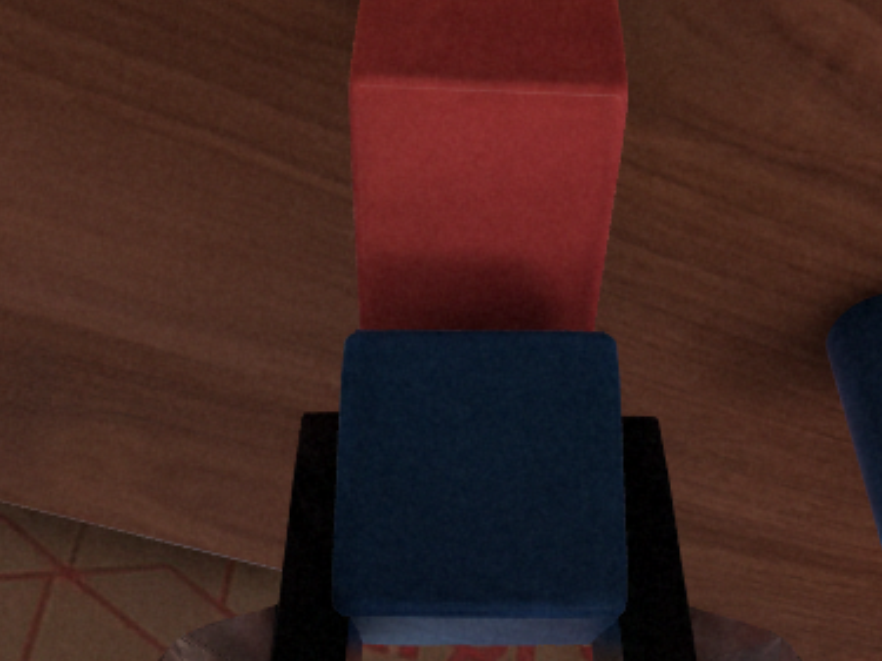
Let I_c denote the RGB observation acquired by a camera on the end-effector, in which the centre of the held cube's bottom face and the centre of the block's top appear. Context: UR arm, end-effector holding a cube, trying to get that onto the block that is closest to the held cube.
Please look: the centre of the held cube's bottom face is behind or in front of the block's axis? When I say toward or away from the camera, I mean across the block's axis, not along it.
Behind
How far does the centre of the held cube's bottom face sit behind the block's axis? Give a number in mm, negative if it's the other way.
4.3
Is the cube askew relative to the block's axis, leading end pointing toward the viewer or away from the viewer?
Toward
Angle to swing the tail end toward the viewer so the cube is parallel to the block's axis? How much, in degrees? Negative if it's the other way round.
24
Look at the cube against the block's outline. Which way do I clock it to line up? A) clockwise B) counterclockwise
A
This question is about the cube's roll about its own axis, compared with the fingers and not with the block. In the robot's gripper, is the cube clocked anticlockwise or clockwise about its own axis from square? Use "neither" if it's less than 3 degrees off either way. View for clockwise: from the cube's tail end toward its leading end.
neither
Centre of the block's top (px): [478, 299]
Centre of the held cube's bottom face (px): [479, 370]
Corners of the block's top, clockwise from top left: [344, 80], [632, 91], [577, 459], [364, 454]
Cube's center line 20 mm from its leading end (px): [478, 538]
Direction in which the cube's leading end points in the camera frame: [0.00, -0.94, 0.35]
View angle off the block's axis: 43 degrees
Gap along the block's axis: 7.7 mm
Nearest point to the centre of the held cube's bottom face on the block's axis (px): [478, 344]
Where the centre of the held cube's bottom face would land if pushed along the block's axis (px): [479, 325]
